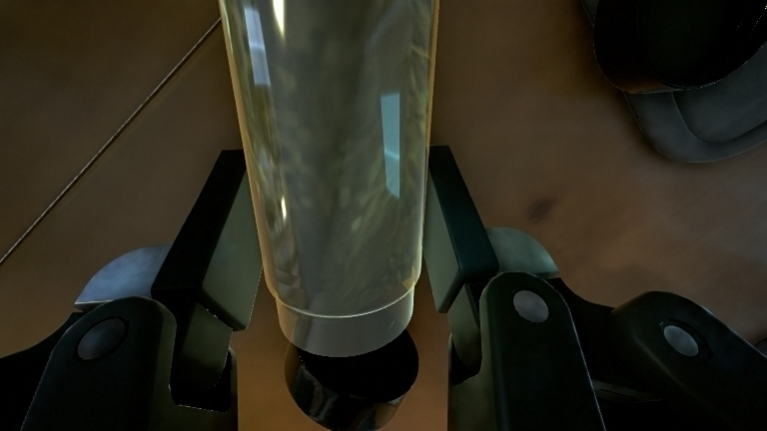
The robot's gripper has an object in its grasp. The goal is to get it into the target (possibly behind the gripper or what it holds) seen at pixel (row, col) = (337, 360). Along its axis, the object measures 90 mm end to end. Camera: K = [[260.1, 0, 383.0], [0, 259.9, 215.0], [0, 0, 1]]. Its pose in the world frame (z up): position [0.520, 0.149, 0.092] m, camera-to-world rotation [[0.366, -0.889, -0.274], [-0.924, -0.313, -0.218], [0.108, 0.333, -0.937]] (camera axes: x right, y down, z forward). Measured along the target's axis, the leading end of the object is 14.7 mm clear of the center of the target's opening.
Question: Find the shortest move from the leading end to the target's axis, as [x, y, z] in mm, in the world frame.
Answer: [0.0, -9.3, -2.9]
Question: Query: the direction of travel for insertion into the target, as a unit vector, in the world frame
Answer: [-1.00, 0.00, 0.01]
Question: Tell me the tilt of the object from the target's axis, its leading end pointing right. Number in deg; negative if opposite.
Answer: +19.8
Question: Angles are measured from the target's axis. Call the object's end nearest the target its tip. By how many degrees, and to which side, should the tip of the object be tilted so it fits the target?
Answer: 19.8° to the left
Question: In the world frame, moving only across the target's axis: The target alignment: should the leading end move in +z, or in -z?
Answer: -z
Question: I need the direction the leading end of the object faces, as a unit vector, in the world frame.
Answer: [-0.93, -0.36, -0.01]
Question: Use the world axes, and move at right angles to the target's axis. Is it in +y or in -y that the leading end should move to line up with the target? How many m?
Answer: -y, 0.009 m
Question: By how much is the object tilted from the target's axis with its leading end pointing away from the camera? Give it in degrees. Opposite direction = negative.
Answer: +7.3
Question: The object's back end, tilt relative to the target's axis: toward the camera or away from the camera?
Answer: Toward
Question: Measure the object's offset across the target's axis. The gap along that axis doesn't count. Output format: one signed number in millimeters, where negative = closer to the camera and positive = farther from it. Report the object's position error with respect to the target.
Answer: -5
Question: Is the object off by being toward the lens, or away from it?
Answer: Toward the lens, 5 mm.
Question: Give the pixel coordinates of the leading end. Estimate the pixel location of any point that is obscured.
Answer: (348, 301)
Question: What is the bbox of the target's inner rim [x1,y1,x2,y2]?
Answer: [298, 296, 416, 398]
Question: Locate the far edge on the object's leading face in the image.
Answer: (362, 267)
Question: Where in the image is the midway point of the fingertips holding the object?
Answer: (342, 171)
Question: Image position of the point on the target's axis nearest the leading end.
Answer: (375, 303)
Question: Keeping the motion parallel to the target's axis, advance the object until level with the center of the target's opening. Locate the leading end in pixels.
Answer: (333, 338)
